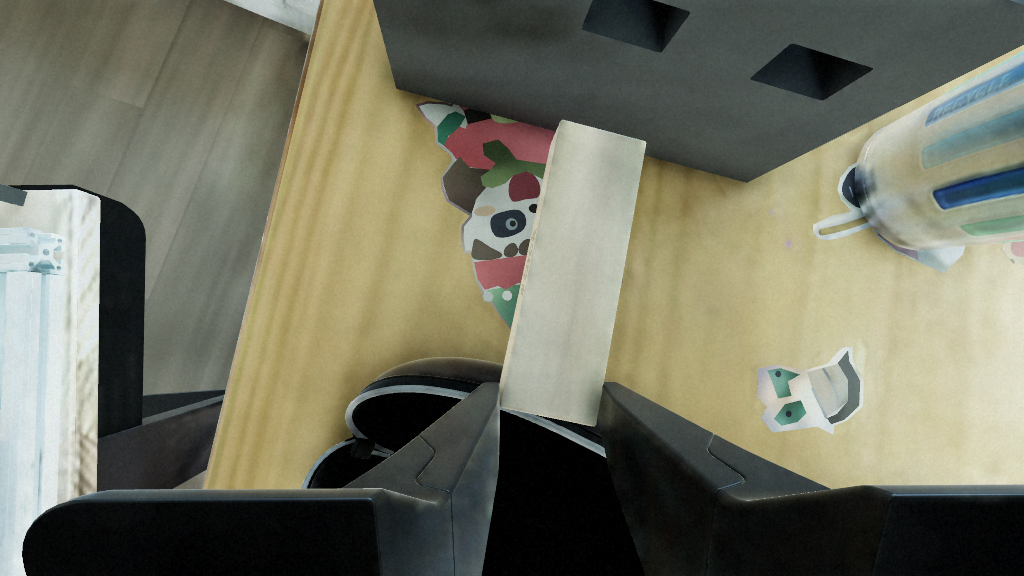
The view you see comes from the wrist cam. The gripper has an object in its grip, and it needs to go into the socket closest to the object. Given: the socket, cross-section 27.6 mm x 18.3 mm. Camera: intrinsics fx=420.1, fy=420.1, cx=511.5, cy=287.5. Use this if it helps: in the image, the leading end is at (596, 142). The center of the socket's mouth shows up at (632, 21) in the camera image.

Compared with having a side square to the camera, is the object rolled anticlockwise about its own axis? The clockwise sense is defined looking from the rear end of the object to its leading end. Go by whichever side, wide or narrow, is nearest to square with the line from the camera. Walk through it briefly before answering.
Across its leading end, its midline runs from (555, 131) to (636, 152)
Square to the camera, that would run from (554, 136) to (639, 148)
So it's rolled about 12° clockwise
=> No
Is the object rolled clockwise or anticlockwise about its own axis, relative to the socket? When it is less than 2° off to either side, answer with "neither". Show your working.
Across its leading end, its midline runs from (555, 131) to (636, 152)
Matched to the socket, that would run from (555, 131) to (636, 153)
So it's rolled about 1° anticlockwise
=> neither
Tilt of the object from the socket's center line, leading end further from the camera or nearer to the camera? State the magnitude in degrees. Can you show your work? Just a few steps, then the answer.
If it were straight, the object would be seen about 63° from end-on
It's seen about 61° from end-on
Its rear end leans 63 - 61 = 2° nearer to the camera, so its leading end points further from the camera
=> 2° further
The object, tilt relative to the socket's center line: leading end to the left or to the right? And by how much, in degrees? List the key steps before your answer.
Leading end at (596, 142)
50 mm back along its center line: (562, 317)
If it were straight, that would be at (561, 317)
The difference has a component of 0.5 px to the right
At about 3.83 px/mm, that's 0.5 / 3.83 = 0.1 mm
Its rear end leans asin(0.1 / 50) = 0° that way
=> 0°
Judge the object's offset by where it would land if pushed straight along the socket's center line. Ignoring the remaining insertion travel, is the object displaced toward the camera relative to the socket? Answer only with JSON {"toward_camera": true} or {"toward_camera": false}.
{"toward_camera": true}
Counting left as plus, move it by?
-3.5 mm
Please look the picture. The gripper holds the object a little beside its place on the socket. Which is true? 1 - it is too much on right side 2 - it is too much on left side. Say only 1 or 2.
2
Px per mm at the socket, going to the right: 3.4
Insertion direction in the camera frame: [0.21, -0.97, 0.11]
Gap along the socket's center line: 43.0 mm
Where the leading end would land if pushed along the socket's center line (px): (623, 4)
